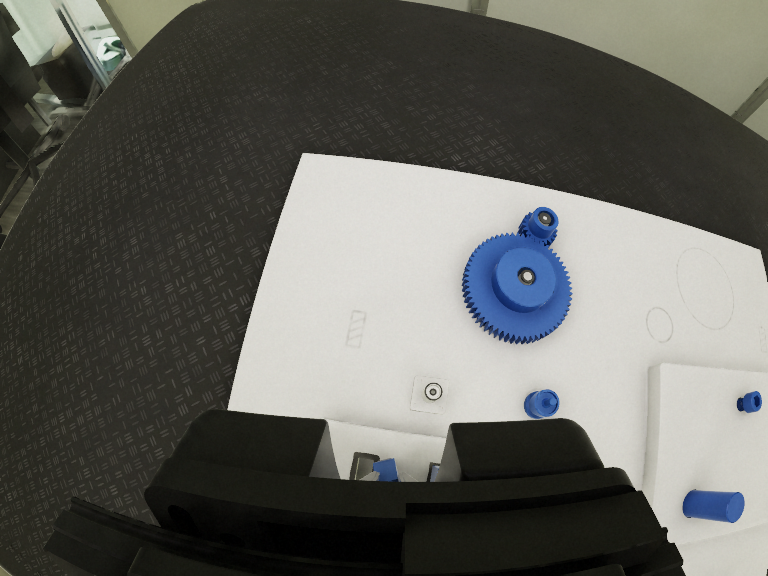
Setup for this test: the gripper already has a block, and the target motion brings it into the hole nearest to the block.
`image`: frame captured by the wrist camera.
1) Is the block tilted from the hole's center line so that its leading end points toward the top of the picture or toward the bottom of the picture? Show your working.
Leading end at [389, 477]
10 mm back along its center line: [389, 482]
If it were straight, that would be at [389, 480]
The difference has a component of 2.8 px toward the bottom of the picture
At about 2.2 px/mm, that's 2.8 / 2.2 = 1.3 mm
Its rear end leans asin(1.3 / 10) = 7° that way, so its leading end points toward the top of the picture
=> Up
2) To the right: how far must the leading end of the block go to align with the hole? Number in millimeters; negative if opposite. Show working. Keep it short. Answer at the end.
Leading end at [389, 477], hole at [362, 478]
Gap along the axis ≈ 1.3 mm
Pushed straight in, it lands at [389, 477]
Its miss has a component of 26.4 px to the right
Scale that way ≈ 2.17 px/mm
Offset = 26.4 / 2.17 = 12.2 mm
=> -12.2
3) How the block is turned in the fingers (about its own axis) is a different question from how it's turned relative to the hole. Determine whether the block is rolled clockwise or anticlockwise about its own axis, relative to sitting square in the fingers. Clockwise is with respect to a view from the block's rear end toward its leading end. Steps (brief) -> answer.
Across its leading end, its midline runs from [382, 479] to [396, 476]
Square in the fingers, that would run from [382, 477] to [396, 477]
So it's rolled about 15° anticlockwise
=> Anticlockwise
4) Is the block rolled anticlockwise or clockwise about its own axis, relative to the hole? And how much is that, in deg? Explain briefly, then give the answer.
Across its leading end, its midline runs from [382, 479] to [396, 476]
Matched to the hole, that would run from [382, 476] to [396, 478]
So it's rolled about 23° anticlockwise
=> 23° anticlockwise
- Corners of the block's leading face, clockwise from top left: [377, 460], [391, 457], [400, 494], [387, 497]
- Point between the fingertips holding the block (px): [387, 479]
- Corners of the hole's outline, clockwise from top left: [358, 457], [374, 459], [367, 499], [351, 496]
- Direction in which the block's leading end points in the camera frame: [0.01, 0.25, 0.97]
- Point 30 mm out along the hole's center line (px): [358, 486]
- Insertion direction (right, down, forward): [0.00, 0.37, 0.93]
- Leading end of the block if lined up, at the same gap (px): [362, 478]
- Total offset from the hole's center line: 12.2 mm
